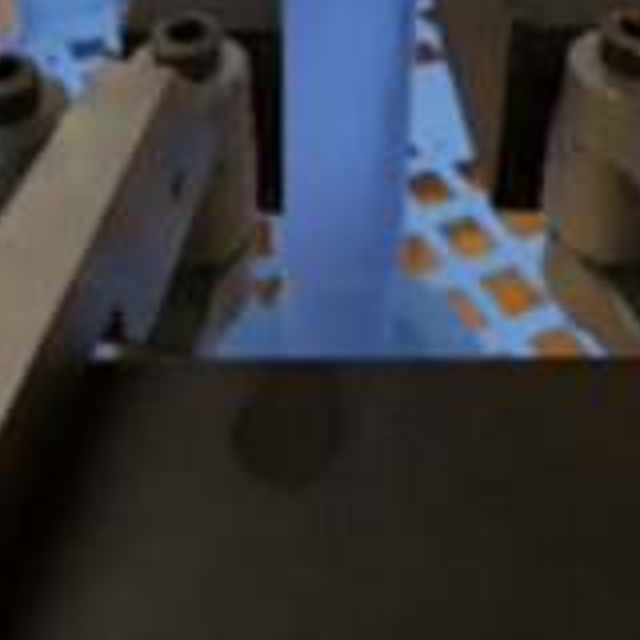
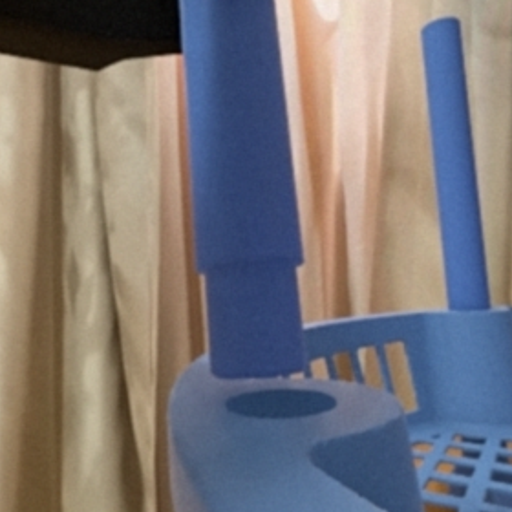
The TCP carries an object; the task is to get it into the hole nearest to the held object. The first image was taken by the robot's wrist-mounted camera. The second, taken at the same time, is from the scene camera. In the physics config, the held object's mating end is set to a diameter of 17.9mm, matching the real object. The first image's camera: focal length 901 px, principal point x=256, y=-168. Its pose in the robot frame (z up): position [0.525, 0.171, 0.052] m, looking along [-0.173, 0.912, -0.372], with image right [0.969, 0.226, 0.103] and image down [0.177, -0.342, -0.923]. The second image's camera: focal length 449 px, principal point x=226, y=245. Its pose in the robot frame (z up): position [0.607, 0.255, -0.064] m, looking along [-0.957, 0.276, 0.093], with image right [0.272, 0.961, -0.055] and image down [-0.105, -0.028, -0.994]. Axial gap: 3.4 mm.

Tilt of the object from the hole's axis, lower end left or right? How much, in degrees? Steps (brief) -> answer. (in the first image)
Lower end at x=336, y=333
50 mm back along its center line: x=341, y=79
If it were straight, that would be at x=382, y=90
The difference has a component of 42.7 px left
At about 6.85 px/mm, that's 42.7 / 6.85 = 6.2 mm
Its tail end leans asin(6.2 / 50) = 7° that way, so its lower end points right
Answer: Right, 7 degrees
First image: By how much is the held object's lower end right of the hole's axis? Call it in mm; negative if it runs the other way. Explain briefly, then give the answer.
Lower end at x=336, y=333, hole at x=376, y=354
Gap along the axis ≈ 3.4 mm
Pushed straight in, it lands at x=333, y=348
Its miss has a component of 43.4 px left
Scale that way ≈ 6.11 px/mm
Offset = 43.4 / 6.11 = 7.1 mm
Answer: -7.1
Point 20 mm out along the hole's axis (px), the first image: x=395, y=266
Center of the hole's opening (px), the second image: x=280, y=402
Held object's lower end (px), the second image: x=258, y=374
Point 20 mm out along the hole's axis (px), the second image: x=272, y=283
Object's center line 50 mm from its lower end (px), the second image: x=237, y=126
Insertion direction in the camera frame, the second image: [0.06, 0.99, -0.09]
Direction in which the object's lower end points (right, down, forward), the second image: [0.07, 0.97, -0.22]
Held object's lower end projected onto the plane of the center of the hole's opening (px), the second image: x=260, y=393
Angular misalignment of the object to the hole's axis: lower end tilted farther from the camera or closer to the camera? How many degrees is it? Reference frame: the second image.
Closer, 7 degrees
